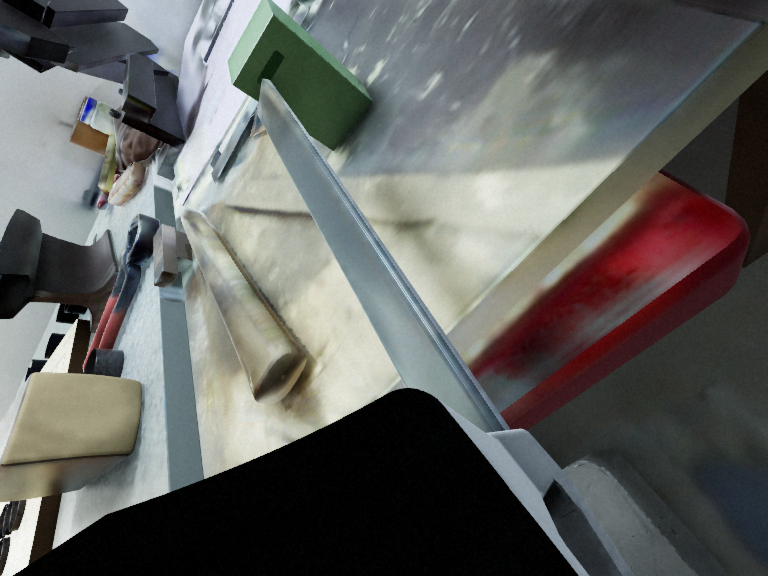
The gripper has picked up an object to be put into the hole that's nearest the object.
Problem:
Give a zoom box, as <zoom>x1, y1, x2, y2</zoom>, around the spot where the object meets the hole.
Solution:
<zoom>150, 10, 340, 200</zoom>
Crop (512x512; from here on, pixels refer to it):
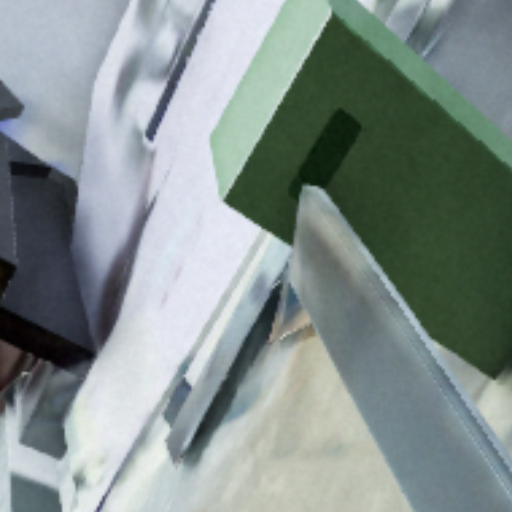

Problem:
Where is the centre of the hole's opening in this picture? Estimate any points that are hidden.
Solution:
[324, 160]

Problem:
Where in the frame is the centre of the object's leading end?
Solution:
[306, 236]

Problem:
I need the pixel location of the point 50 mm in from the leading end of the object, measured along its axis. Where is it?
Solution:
[385, 368]

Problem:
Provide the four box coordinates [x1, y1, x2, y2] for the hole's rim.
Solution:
[284, 105, 364, 211]

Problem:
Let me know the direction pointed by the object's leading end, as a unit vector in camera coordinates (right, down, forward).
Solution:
[-0.44, -0.71, 0.54]

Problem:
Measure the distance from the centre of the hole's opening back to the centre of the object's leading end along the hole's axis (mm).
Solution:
25 mm

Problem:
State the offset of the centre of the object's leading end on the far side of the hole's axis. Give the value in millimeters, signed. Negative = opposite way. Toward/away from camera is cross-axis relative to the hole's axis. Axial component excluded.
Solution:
+2

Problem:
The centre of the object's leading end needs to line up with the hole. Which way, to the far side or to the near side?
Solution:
Near side

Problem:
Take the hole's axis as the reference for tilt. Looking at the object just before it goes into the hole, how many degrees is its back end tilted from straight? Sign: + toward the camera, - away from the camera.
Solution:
+2.6°

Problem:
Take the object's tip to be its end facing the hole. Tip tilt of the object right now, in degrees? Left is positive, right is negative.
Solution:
+7.6°

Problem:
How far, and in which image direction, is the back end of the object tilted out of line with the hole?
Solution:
7.6° to the right

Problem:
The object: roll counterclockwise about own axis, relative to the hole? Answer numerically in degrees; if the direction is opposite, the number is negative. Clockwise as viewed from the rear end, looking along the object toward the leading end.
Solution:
+20.2

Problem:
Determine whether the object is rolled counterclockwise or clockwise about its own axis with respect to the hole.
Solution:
Counterclockwise
